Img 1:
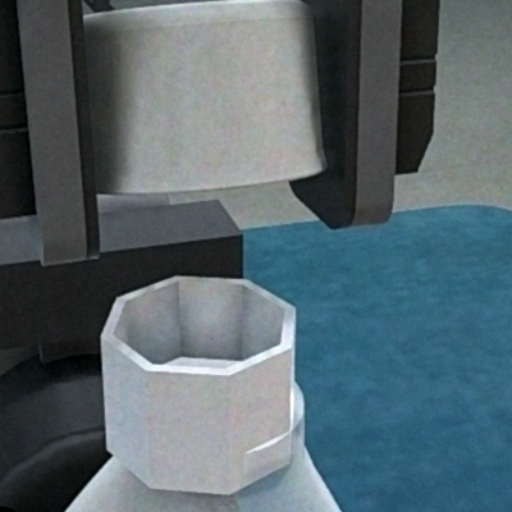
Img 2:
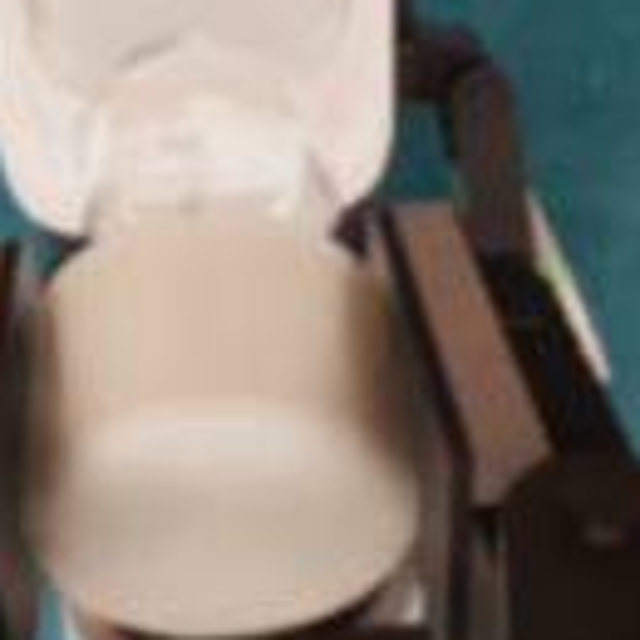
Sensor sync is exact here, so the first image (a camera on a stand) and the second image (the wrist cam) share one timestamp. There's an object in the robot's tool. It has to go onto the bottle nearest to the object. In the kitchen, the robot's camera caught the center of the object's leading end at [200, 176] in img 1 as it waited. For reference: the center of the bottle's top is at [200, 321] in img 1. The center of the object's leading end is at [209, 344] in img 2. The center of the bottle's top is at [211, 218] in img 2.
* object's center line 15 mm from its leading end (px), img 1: [190, 59]
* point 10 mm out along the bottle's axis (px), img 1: [199, 252]
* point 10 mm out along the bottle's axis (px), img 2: [214, 265]
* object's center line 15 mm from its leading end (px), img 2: [218, 481]
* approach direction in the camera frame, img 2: [-0.04, -0.50, 0.86]
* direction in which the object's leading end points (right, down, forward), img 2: [-0.05, -0.73, 0.69]
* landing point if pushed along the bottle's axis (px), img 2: [203, 246]
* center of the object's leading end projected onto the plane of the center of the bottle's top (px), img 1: [202, 309]

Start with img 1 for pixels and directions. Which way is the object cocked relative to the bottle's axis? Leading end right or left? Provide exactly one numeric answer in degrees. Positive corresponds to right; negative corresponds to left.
4

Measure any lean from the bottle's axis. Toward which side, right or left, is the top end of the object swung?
left

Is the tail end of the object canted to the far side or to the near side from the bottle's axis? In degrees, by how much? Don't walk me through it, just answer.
16° to the far side

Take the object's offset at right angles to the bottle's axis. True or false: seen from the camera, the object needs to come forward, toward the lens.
True

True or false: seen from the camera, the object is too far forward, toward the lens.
False

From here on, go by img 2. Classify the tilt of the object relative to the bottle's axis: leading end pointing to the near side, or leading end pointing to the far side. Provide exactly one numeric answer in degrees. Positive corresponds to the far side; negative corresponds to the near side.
-17

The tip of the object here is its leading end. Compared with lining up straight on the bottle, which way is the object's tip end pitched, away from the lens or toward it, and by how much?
Toward the lens, 17°
